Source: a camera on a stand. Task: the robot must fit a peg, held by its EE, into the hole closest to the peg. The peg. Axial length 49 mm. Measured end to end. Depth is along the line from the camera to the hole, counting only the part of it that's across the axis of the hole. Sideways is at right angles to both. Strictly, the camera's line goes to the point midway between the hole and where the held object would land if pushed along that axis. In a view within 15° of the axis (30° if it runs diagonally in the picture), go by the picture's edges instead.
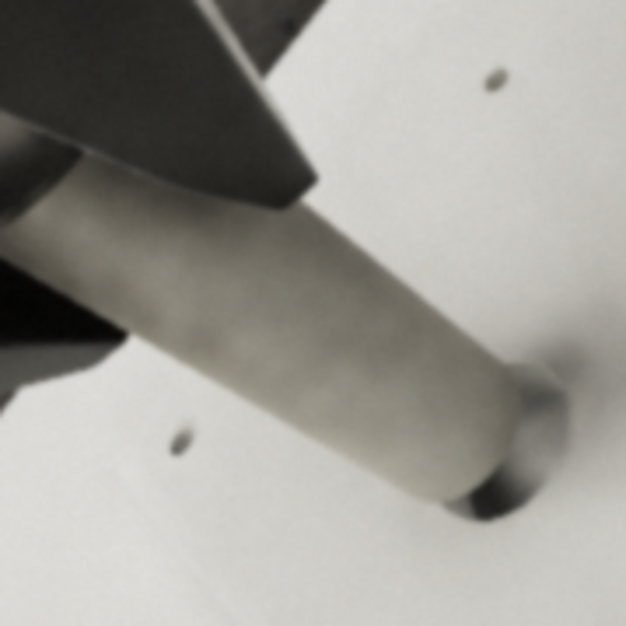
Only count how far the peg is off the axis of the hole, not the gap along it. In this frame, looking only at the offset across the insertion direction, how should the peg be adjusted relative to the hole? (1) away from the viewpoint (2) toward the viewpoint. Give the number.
2
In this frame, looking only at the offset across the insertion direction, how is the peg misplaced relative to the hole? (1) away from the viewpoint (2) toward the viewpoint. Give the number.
1
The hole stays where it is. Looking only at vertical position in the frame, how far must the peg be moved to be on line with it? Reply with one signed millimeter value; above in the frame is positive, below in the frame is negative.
+1 mm
